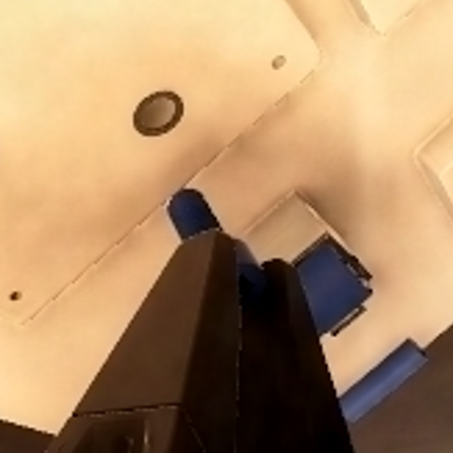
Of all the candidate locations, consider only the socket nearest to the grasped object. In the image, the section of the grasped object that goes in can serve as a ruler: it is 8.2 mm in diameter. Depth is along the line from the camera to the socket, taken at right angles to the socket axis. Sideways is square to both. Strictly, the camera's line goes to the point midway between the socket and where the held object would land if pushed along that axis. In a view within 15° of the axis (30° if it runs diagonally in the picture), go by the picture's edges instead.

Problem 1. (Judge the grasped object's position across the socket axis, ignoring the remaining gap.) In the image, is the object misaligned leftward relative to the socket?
Yes
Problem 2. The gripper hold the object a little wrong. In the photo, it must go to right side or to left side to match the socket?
Right side
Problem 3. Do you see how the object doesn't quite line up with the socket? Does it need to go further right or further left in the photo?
It needs to go further right.
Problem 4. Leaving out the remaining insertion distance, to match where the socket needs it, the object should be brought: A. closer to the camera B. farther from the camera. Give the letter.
A
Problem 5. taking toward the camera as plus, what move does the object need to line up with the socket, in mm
+1.9 mm
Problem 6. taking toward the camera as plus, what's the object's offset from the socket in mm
-1.9 mm
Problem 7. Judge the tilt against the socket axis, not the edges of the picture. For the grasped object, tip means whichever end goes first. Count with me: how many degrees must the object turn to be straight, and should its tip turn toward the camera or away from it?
10 degrees, toward the camera.
